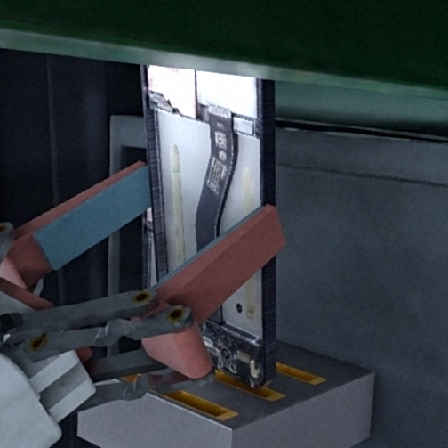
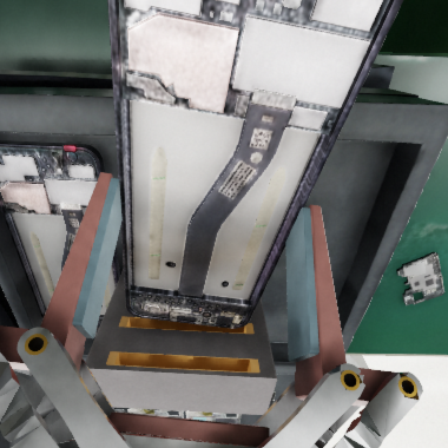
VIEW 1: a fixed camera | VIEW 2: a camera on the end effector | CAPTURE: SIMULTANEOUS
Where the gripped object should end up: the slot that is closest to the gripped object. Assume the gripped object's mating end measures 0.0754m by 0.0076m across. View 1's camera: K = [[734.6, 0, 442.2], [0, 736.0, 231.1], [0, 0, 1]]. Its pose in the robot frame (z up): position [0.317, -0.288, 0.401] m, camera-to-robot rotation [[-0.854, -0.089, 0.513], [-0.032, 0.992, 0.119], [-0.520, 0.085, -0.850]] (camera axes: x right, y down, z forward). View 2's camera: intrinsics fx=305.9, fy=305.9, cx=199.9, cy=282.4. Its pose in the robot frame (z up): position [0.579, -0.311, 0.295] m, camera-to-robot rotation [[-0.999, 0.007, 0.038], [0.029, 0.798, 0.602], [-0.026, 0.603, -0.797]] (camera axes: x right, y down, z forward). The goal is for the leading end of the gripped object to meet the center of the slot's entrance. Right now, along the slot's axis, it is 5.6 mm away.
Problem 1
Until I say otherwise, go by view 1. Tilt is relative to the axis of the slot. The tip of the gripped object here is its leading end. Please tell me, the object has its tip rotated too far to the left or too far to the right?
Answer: Too far to the right.
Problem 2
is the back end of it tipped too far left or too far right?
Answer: left
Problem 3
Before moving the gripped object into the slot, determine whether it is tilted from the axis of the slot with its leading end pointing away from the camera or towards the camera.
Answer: away
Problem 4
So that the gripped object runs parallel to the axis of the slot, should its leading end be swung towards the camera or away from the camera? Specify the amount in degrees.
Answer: 12° towards
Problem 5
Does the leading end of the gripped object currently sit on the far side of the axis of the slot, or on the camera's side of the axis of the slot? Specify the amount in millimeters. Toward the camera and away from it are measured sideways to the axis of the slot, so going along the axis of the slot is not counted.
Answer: 0.0 mm
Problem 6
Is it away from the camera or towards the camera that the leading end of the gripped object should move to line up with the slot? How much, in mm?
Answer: 0.0 mm
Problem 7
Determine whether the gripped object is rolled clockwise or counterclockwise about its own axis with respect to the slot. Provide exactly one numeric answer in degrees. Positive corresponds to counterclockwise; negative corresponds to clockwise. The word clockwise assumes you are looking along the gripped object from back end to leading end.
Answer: 0
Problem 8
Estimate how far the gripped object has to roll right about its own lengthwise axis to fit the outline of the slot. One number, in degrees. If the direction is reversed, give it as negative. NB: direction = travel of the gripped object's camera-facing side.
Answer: 0
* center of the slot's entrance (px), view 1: (215, 374)
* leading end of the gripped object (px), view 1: (216, 363)
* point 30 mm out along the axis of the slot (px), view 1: (218, 316)
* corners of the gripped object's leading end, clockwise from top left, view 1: (166, 344), (178, 338), (269, 384), (258, 391)
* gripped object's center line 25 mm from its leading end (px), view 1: (214, 319)
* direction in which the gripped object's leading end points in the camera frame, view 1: [-0.08, 0.92, 0.38]
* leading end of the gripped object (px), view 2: (187, 318)
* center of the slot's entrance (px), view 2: (186, 325)
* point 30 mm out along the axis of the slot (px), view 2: (187, 288)
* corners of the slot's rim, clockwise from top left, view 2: (129, 317), (245, 323), (246, 333), (126, 326)
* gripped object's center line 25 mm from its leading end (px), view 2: (192, 294)
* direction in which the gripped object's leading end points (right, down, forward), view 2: [-0.15, 0.65, 0.75]
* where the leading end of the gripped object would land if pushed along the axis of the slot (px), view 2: (186, 325)
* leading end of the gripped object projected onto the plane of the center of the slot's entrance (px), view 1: (215, 374)
